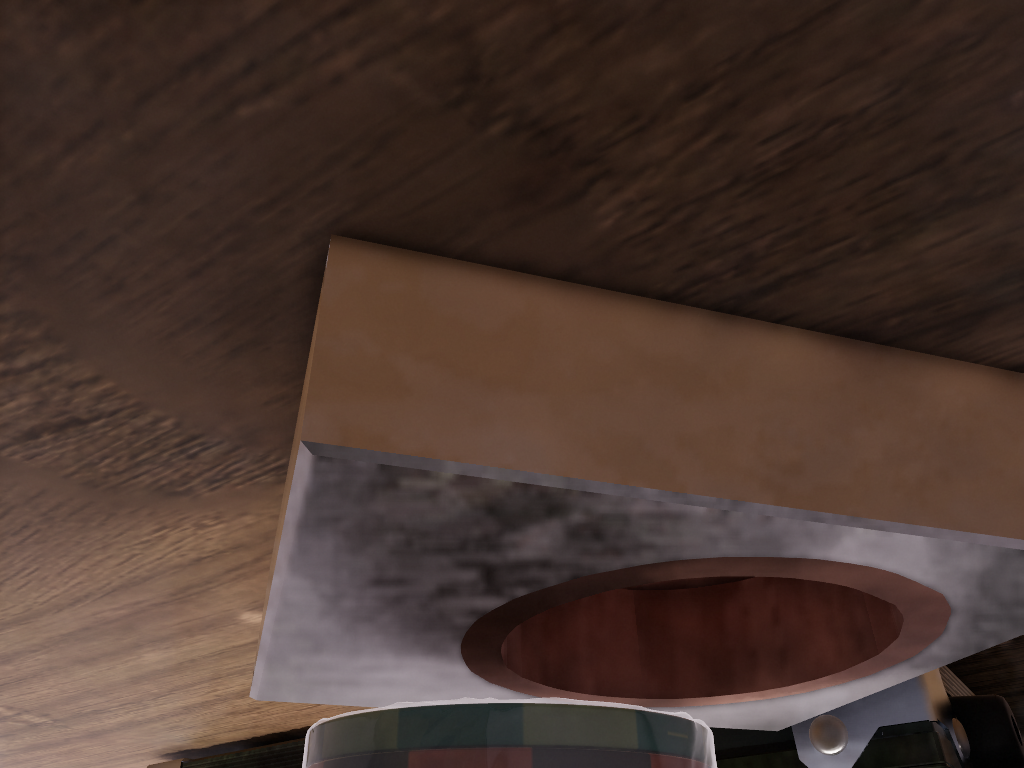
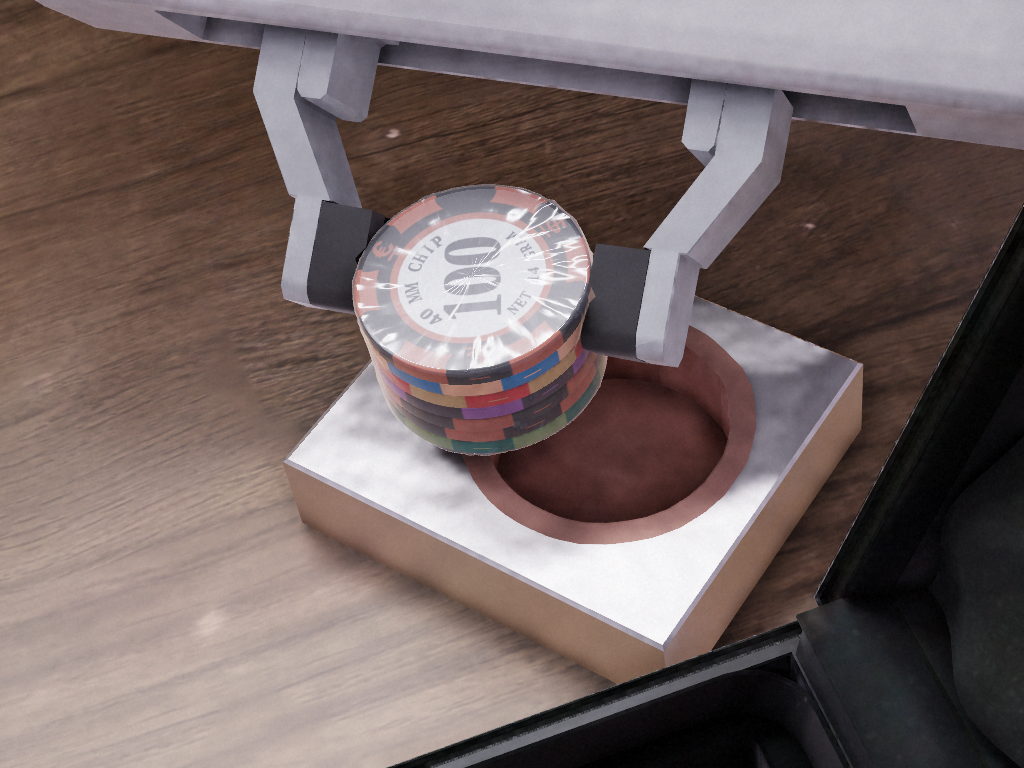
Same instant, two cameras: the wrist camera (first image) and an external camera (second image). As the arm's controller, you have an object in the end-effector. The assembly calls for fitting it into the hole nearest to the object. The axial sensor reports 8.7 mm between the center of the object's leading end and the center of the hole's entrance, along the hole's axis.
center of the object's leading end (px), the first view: (509, 729)
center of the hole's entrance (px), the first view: (696, 649)
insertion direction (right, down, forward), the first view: [-0.01, -0.82, 0.57]
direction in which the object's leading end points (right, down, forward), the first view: [0.00, -0.86, 0.51]
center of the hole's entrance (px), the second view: (607, 421)
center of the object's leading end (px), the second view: (493, 361)
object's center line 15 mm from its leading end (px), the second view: (480, 310)
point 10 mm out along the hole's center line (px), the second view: (603, 386)
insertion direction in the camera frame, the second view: [0.11, 0.63, 0.77]
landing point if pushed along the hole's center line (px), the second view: (499, 392)
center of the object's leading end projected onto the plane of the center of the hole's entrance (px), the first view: (508, 644)

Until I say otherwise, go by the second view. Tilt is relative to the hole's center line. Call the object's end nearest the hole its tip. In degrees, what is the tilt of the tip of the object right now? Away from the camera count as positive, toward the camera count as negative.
+3°

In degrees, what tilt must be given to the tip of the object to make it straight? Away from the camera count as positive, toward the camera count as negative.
-3°

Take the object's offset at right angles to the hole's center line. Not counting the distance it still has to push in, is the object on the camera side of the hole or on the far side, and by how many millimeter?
On the far side, 10.6 mm.

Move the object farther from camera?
No

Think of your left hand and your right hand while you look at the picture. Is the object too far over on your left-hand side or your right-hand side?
It's too far over on the left-hand side.

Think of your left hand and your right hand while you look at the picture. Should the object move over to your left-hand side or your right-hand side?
It should move over to the right-hand side.

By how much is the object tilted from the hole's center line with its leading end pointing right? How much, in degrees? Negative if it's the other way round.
2
